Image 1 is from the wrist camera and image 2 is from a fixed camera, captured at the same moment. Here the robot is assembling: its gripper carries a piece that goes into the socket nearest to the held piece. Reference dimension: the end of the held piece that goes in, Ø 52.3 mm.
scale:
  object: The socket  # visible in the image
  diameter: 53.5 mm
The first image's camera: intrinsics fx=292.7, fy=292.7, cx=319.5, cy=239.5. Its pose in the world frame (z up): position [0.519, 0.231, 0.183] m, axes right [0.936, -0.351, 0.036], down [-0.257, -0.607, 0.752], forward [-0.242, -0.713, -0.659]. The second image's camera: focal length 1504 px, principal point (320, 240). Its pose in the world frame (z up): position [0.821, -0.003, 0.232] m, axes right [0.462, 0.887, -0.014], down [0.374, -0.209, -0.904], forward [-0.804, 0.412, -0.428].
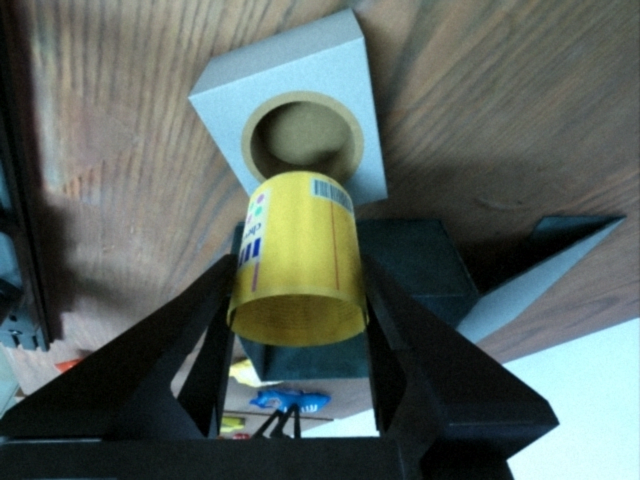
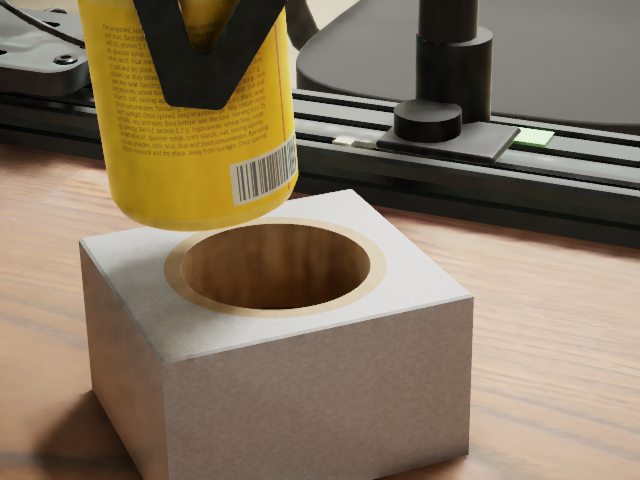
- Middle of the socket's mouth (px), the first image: (303, 152)
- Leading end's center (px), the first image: (301, 205)
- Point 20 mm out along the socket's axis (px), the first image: (303, 176)
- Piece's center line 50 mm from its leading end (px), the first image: (299, 293)
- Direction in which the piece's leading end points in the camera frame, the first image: [-0.02, -0.80, 0.61]
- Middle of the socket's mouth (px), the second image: (275, 264)
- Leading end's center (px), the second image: (206, 198)
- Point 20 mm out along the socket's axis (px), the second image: (273, 197)
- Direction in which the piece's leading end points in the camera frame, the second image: [0.08, 0.90, 0.42]
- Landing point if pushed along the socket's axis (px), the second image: (210, 265)
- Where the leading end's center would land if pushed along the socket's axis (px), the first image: (301, 180)

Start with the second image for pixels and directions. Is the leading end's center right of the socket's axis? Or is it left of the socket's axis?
Left

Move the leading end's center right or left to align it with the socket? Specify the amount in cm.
Right, 1.79 cm

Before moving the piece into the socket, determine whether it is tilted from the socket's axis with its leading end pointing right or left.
Right

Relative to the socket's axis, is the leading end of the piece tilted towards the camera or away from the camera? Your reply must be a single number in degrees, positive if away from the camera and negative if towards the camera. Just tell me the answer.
-0.7

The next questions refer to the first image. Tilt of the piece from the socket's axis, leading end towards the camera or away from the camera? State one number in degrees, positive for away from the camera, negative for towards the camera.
-3.9

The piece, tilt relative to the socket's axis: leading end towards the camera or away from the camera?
Towards
